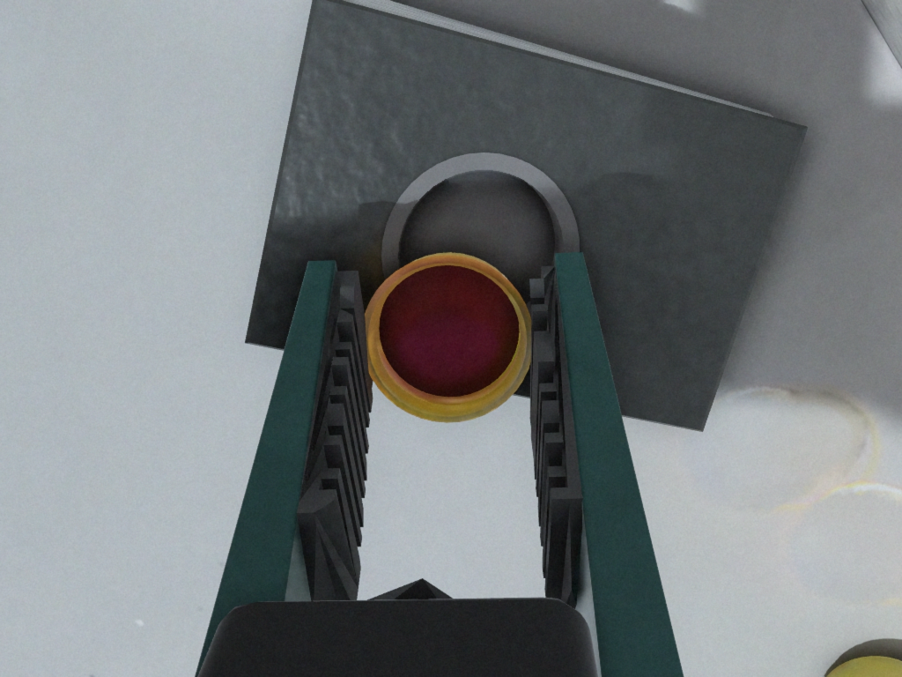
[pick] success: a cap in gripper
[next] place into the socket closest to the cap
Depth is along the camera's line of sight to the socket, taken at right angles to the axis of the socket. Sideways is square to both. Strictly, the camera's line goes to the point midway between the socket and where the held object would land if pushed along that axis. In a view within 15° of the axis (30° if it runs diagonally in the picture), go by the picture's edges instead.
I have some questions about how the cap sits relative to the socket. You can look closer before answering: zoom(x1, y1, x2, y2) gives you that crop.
zoom(160, 40, 610, 490)
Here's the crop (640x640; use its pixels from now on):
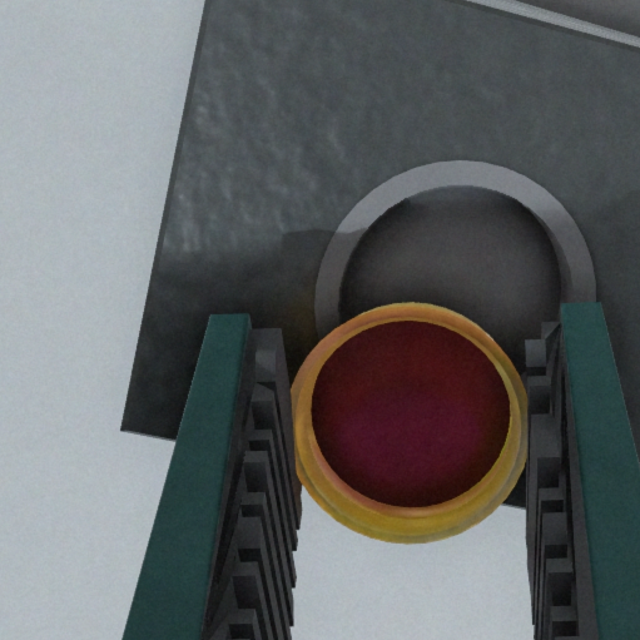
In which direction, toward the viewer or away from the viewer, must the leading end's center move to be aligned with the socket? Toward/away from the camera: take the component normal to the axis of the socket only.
Toward
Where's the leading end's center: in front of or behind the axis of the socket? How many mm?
Behind, 6.6 mm
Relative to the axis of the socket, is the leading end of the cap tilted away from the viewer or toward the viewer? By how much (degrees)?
Away, 7 deg
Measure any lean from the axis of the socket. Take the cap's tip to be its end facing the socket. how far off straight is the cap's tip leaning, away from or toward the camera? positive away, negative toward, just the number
+7°
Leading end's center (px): (411, 406)
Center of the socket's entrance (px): (457, 305)
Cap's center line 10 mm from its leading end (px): (407, 428)
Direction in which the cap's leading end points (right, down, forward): [0.04, -0.25, 0.97]
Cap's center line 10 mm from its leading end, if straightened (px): (423, 432)
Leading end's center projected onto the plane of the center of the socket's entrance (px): (407, 397)
